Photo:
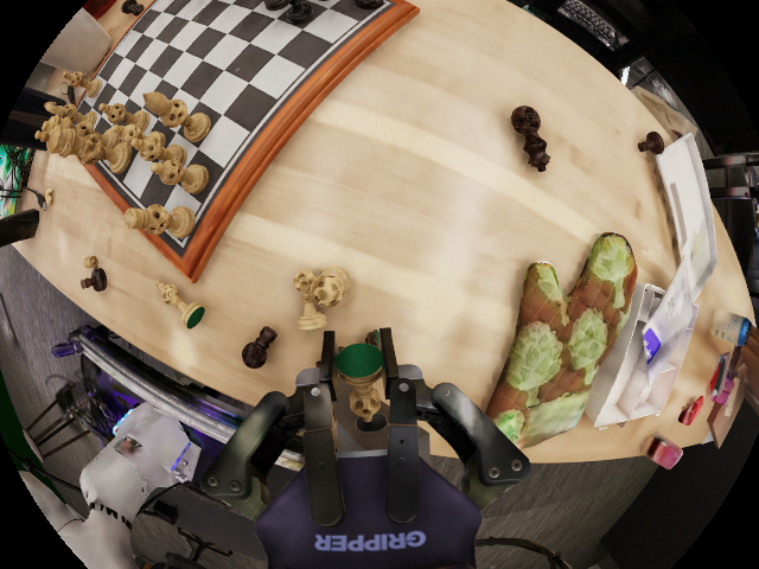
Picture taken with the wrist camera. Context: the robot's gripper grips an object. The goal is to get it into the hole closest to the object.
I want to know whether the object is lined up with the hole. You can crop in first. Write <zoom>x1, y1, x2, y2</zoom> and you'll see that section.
<zoom>300, 320, 450, 470</zoom>
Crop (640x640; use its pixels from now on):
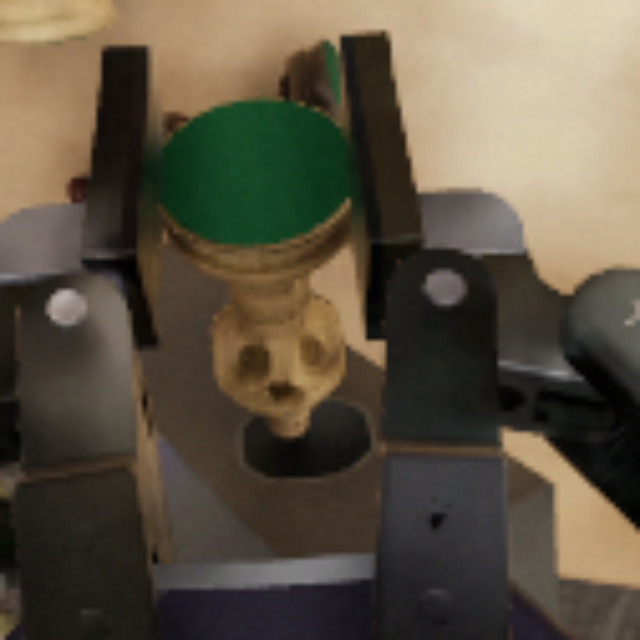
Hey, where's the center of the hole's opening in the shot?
(305,438)
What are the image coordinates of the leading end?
(289,426)
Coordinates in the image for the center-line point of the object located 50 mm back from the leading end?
(263,252)
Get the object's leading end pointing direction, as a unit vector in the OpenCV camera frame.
[0.05, 0.85, 0.52]
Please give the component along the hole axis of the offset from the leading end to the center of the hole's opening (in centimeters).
0.3 cm
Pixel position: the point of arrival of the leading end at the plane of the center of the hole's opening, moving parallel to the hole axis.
(291,439)
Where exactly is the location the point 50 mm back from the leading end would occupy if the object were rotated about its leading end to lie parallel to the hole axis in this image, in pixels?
(250,179)
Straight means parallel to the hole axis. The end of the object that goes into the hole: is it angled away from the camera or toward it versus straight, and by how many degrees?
Away from the camera, 21°
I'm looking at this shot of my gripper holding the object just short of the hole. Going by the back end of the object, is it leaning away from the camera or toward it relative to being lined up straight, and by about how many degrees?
Toward the camera, 21°
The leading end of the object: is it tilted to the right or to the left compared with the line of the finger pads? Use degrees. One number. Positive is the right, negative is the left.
2
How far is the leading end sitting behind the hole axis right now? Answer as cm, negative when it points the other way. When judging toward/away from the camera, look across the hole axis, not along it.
0.0
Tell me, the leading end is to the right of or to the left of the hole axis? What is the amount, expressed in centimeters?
Left, 0.3 cm
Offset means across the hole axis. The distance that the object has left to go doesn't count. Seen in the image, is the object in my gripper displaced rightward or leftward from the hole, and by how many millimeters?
Leftward, 3 mm
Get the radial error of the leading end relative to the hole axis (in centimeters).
0.3 cm
